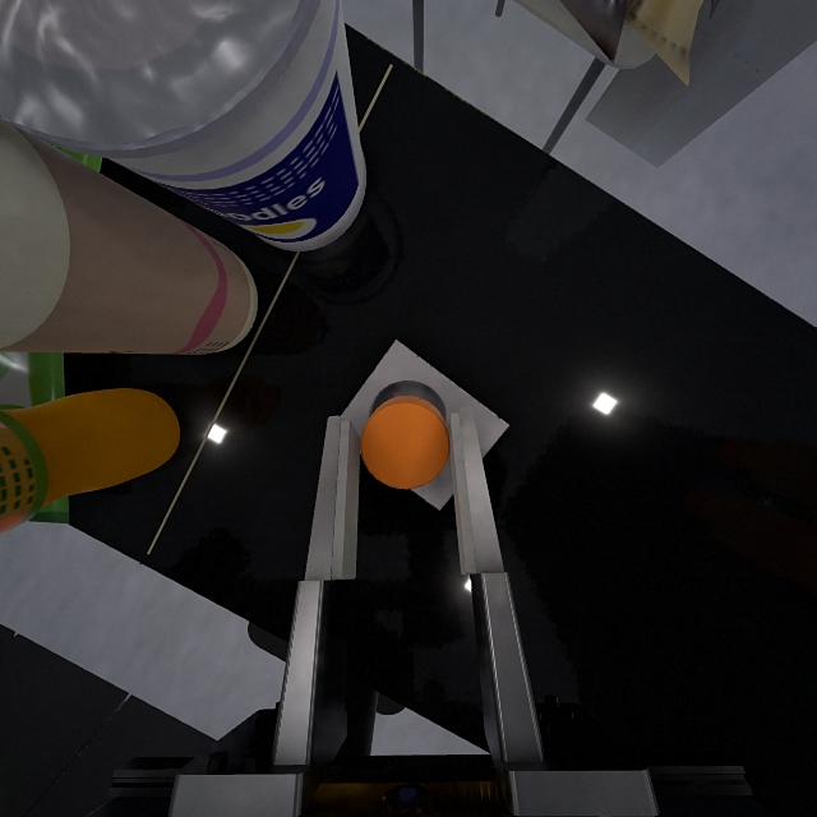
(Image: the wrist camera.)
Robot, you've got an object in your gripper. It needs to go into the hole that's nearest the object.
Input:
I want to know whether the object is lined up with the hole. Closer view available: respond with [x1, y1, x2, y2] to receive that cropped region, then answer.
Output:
[320, 330, 490, 500]
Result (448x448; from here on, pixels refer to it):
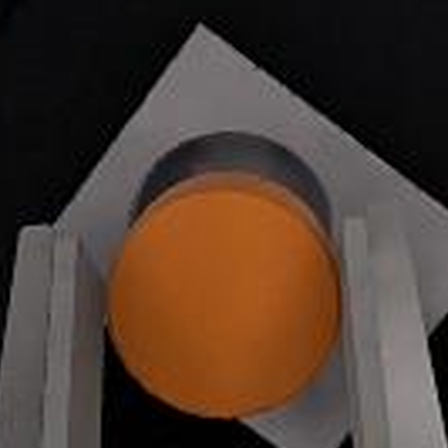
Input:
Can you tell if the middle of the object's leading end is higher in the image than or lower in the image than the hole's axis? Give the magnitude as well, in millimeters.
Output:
lower, 2.9 mm
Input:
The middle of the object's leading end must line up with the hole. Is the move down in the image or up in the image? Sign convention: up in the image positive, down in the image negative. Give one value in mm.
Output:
2.9
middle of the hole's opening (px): [230, 235]
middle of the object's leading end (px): [228, 276]
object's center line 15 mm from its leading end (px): [223, 301]
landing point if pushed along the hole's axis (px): [233, 252]
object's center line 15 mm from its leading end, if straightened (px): [223, 302]
